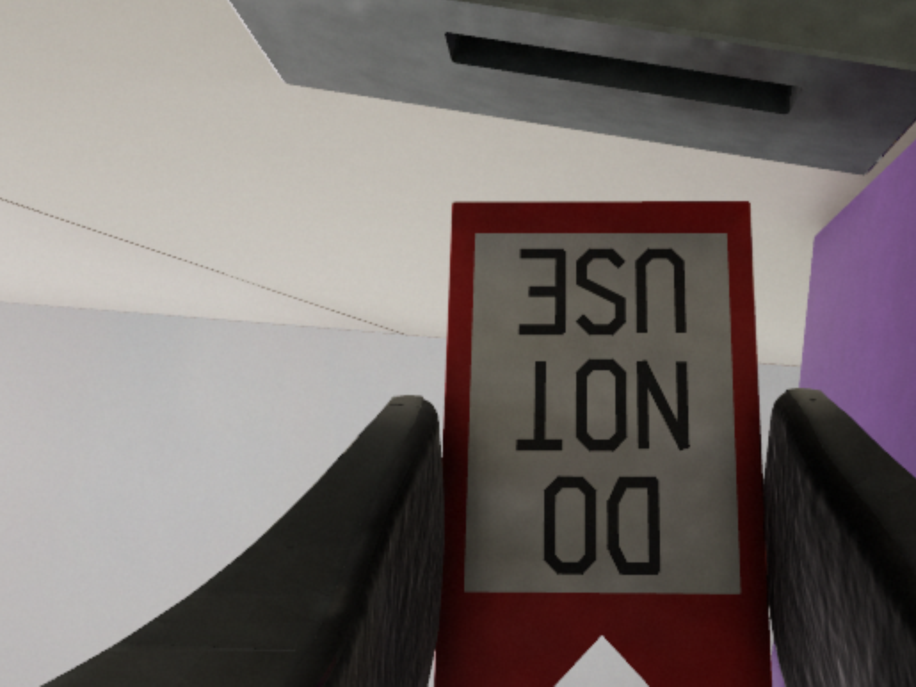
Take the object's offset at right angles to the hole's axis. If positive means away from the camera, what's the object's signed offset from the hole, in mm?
+14.5 mm
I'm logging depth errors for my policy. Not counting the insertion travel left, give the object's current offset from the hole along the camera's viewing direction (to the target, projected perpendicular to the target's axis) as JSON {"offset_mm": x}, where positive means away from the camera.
{"offset_mm": 14.5}
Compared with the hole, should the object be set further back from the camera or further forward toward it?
Further forward
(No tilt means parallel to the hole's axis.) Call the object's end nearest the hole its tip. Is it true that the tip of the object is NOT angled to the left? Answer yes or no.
no
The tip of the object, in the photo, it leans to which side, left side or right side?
left
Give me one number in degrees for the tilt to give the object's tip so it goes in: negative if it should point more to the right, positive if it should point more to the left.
-9°
